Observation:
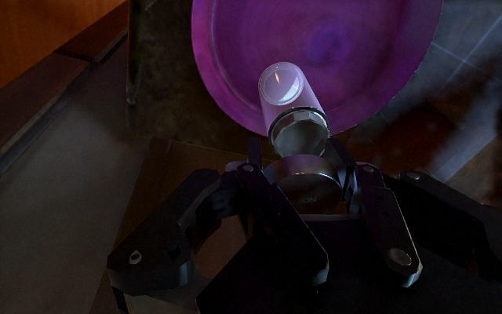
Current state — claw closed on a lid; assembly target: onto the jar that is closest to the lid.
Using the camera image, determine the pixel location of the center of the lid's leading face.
(297, 181)

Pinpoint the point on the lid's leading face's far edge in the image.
(305, 202)

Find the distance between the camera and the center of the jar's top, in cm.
17.9 cm

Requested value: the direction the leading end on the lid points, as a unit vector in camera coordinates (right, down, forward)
[-0.02, -0.71, 0.70]

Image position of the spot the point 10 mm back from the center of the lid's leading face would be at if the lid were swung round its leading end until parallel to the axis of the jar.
(301, 195)

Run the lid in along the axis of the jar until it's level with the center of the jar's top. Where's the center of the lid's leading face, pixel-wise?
(286, 142)

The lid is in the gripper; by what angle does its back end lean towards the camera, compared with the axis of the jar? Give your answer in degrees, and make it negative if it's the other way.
-3.6

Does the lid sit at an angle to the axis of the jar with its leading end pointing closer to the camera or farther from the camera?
Closer

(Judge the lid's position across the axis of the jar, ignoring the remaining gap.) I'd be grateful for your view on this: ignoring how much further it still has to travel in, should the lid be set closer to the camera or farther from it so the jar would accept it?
farther

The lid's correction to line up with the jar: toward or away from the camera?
Away

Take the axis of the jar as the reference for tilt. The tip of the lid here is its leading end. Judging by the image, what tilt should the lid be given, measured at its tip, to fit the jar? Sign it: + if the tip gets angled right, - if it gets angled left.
-4.3°

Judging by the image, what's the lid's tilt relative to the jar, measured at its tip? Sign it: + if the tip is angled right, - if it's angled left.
4.3°
